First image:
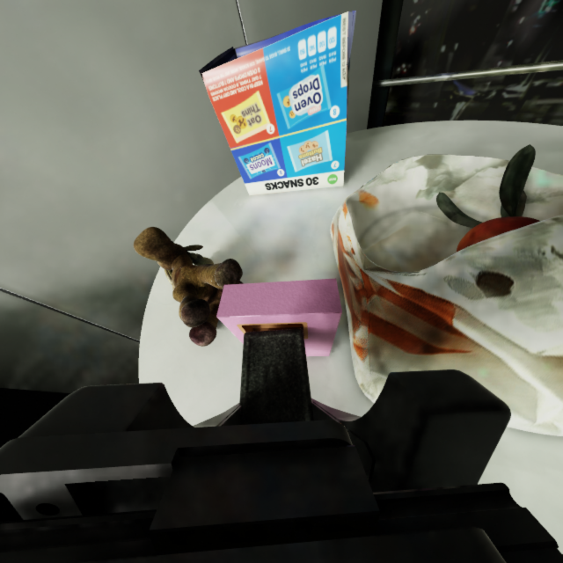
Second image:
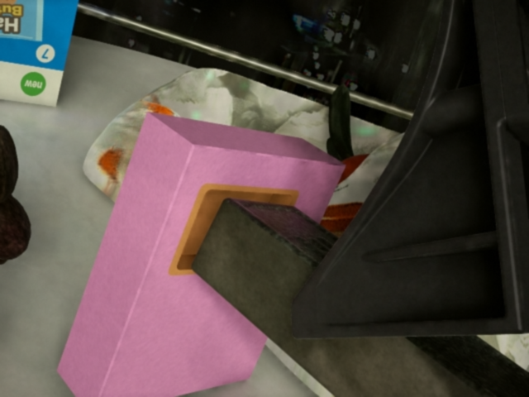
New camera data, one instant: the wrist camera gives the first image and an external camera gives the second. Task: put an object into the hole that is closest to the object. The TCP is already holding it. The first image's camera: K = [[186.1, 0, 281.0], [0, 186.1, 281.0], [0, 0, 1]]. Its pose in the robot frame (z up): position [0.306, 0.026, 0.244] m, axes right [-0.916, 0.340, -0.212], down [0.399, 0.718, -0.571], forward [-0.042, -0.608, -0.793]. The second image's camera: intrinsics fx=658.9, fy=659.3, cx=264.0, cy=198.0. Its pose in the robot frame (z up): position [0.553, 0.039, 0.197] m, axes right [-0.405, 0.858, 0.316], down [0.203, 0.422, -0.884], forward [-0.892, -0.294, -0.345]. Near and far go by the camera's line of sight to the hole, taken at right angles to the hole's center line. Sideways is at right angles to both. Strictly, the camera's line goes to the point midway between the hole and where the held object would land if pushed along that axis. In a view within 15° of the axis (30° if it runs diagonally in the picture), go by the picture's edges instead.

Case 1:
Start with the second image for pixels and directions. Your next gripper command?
Tilt the object's tail end 4° nearer to the camera, pivoting on its leading end. Twist it 5° anticlockwise, as seen from its tail end. Then guide it straight in.
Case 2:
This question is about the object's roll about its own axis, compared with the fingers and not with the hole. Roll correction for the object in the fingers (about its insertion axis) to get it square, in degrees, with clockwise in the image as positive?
4°
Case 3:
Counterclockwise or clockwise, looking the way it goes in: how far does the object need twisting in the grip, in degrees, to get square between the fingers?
clockwise, 4 degrees
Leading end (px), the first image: x=274, y=335
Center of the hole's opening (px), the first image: x=274, y=332
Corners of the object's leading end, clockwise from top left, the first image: x=243, y=331, x=302, y=327, x=301, y=339, x=250, y=342
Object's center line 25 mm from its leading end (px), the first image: x=275, y=366
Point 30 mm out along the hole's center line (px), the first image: x=273, y=369
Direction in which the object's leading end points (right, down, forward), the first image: [-0.05, -0.82, 0.56]
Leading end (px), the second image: x=243, y=234
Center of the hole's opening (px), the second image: x=237, y=230
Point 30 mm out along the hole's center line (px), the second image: x=287, y=270
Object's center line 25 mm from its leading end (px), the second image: x=286, y=268
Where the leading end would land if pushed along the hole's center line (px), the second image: x=238, y=230
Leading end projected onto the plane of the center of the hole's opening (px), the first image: x=274, y=332
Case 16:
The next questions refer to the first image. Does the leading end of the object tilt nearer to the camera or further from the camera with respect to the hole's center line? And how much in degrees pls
1° nearer
